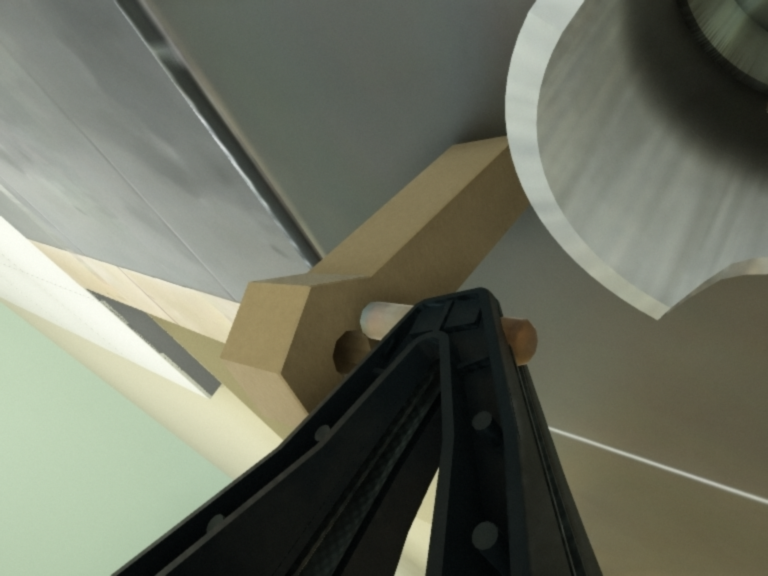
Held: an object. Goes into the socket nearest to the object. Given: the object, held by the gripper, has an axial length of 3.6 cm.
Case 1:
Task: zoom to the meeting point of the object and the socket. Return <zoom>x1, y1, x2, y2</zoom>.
<zoom>280, 240, 490, 450</zoom>
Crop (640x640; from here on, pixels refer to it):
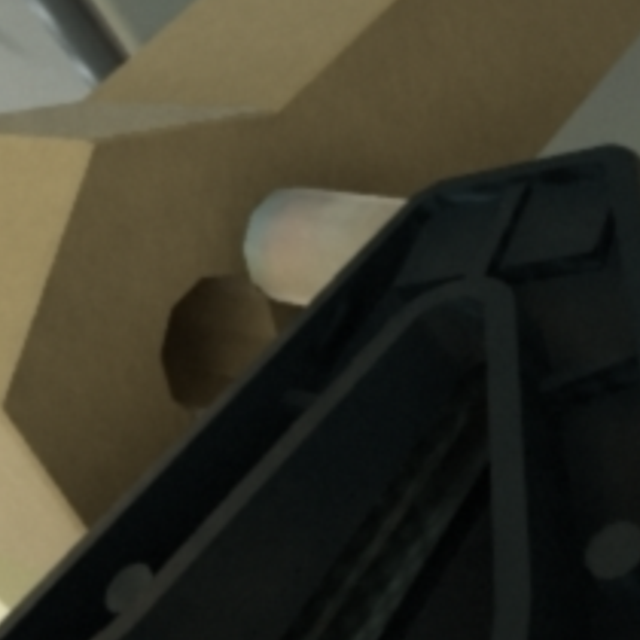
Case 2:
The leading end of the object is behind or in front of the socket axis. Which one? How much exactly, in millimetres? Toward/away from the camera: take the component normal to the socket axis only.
behind, 3.1 mm
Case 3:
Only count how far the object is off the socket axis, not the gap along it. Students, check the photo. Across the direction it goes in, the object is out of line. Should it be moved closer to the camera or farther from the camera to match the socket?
Closer
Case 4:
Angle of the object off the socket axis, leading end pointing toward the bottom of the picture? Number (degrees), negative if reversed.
-1
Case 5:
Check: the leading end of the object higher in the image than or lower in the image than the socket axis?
higher
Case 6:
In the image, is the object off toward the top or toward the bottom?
Top
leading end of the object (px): x=280, y=242
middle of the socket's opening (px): x=220, y=347
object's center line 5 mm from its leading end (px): x=332, y=250
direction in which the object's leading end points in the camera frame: [-0.66, -0.06, 0.75]
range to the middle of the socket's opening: 11.9 cm
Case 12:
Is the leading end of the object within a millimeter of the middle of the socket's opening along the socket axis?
yes
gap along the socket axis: 0.5 mm
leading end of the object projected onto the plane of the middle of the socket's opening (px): x=275, y=241
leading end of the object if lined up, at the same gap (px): x=226, y=348
